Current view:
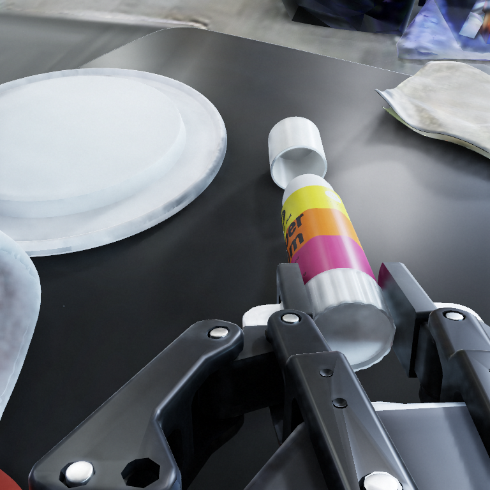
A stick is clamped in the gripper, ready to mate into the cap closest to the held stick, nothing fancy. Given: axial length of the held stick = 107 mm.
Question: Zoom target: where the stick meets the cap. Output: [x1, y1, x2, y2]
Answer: [200, 50, 480, 330]
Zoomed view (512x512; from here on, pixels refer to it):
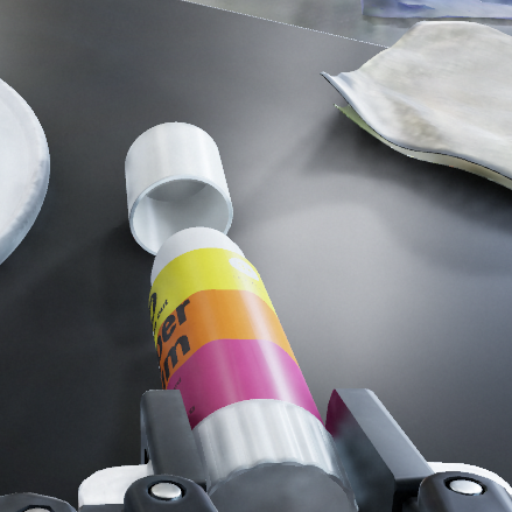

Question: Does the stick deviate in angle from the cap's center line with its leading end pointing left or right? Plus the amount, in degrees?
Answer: Left, 2.8°

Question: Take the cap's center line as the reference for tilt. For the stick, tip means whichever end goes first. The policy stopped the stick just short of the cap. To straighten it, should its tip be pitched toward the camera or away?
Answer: Its tip should be pitched toward the camera.

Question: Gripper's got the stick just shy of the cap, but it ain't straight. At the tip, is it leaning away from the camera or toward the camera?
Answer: Away
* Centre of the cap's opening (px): [180, 219]
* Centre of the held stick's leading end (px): [196, 266]
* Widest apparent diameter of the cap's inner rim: 97 px
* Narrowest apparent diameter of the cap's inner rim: 77 px
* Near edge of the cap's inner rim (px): [174, 179]
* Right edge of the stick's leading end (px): [239, 258]
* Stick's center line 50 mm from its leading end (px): [223, 359]
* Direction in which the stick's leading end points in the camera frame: [-0.01, -0.51, 0.86]
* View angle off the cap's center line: 36.8°
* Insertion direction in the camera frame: [-0.02, -0.71, 0.71]
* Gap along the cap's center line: 22.8 mm
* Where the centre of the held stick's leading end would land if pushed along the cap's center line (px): [187, 217]
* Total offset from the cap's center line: 2.0 mm
